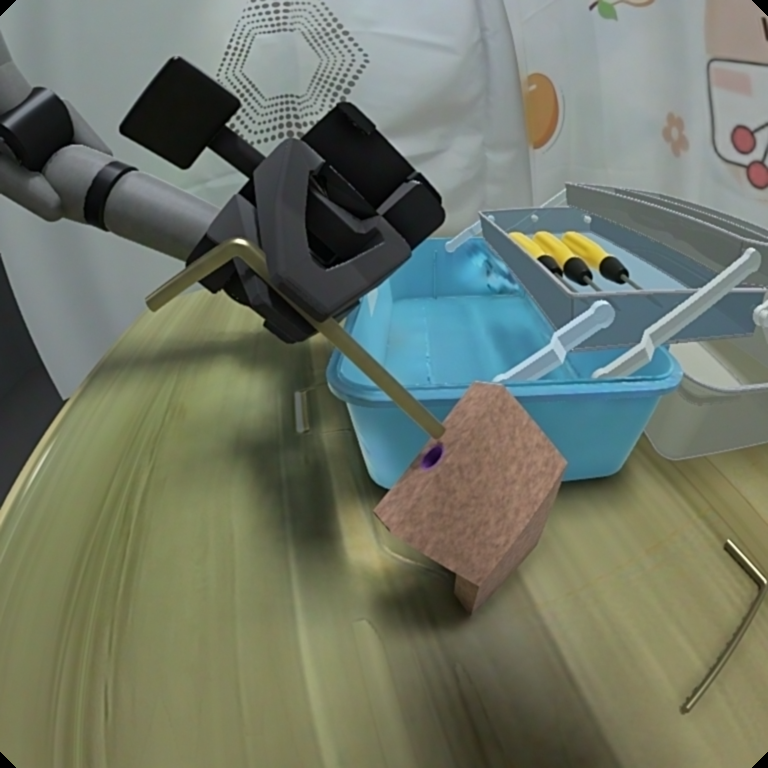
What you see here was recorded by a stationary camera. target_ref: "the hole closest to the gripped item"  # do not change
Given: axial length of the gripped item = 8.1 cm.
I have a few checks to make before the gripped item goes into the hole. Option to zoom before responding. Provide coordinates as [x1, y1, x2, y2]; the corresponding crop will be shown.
[340, 350, 500, 510]
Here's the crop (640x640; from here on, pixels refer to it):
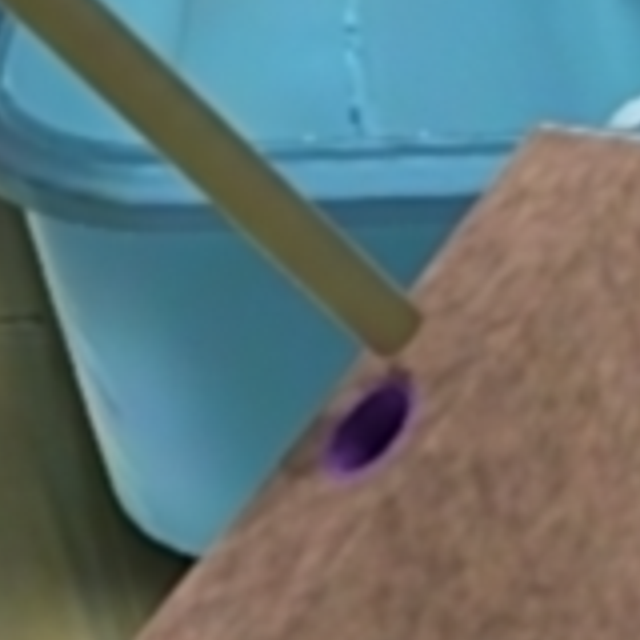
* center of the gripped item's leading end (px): (397, 332)
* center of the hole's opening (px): (369, 428)
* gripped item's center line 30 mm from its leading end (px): (85, 40)
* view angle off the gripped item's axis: 59 degrees
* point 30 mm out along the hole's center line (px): (55, 155)

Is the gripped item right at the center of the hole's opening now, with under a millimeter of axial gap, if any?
no
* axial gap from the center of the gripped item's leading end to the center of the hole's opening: 3.6 mm
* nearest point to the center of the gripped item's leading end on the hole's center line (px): (335, 399)
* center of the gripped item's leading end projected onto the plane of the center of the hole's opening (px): (430, 362)

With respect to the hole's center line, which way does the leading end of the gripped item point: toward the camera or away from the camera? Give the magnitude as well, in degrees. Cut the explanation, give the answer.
away, 1 degree
